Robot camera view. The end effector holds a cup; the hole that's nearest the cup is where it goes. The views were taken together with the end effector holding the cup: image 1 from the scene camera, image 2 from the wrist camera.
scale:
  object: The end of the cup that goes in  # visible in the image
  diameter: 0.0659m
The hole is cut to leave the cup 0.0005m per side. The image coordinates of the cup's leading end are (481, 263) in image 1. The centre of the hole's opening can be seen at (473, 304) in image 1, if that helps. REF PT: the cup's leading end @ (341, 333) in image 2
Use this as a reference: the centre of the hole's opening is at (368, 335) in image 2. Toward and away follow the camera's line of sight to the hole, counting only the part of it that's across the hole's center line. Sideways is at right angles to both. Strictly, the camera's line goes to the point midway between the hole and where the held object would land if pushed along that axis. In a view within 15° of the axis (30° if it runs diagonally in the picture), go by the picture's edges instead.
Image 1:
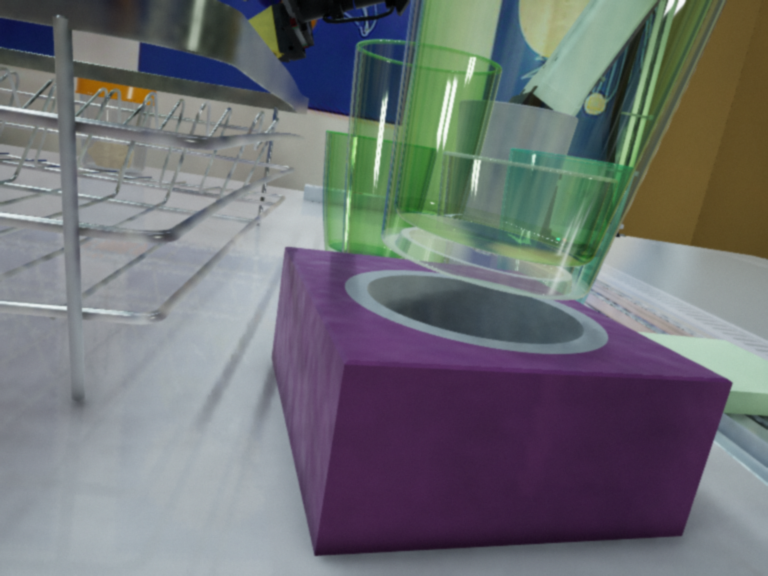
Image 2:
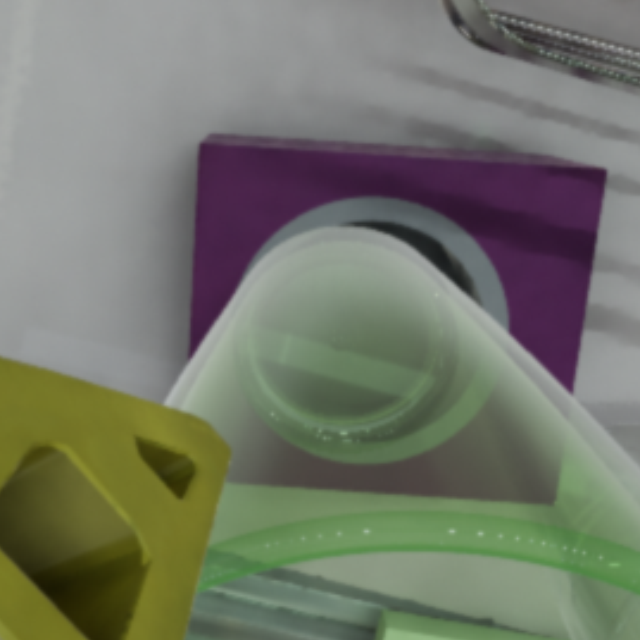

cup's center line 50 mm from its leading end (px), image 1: (534, 84)
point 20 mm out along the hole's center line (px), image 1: (486, 241)
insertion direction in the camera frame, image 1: [-0.16, 0.96, 0.24]
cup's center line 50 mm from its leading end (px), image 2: (352, 426)
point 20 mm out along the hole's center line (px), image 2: (378, 360)
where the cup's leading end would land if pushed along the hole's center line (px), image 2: (336, 317)
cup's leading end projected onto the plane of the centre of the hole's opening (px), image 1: (471, 312)

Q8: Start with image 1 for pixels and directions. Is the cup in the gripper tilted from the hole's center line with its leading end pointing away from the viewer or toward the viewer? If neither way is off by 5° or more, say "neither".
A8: neither

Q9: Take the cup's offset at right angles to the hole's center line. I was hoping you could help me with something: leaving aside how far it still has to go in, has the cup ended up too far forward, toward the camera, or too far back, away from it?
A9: forward

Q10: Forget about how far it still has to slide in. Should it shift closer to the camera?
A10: No

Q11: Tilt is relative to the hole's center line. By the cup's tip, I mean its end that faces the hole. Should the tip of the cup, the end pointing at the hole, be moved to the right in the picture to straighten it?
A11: Yes

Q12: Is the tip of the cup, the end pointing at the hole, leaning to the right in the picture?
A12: No

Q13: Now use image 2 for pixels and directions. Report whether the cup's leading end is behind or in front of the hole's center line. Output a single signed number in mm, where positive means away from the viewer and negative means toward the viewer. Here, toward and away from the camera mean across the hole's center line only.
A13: -8.2

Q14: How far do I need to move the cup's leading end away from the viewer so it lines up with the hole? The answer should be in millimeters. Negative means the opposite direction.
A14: 8.2

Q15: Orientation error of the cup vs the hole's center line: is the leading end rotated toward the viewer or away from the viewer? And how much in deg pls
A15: toward, 2°

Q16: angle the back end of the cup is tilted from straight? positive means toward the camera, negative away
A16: -2°
